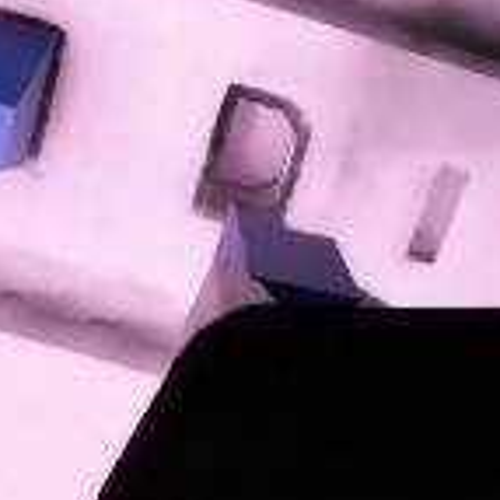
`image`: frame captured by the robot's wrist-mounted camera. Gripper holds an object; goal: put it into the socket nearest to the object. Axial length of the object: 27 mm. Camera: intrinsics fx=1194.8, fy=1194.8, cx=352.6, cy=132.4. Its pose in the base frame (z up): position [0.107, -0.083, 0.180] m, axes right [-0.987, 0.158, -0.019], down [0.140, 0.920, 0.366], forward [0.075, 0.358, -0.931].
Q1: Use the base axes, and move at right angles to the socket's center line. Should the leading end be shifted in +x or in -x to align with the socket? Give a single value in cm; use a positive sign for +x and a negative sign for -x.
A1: +0.27
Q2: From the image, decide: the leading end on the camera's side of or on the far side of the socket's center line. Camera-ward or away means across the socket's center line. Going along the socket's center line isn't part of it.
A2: Camera's side
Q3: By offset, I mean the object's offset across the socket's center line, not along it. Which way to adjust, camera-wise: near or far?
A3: Far.
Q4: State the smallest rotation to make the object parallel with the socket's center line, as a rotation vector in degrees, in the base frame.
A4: [-1, 13, 0]
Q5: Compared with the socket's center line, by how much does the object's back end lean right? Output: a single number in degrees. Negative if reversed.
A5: +12
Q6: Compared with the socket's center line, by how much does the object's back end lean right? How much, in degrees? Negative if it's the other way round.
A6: +12
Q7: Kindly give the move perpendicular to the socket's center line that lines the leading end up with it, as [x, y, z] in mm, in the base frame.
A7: [2.7, 0.2, 0.0]
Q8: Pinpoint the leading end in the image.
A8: (247,270)
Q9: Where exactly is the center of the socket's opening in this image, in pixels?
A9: (254,162)
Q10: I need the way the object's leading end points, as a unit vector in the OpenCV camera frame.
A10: [-0.21, -0.31, 0.93]
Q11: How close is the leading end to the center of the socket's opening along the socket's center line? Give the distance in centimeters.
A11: 3.54 cm
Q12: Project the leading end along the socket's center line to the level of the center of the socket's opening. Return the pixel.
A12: (271,158)
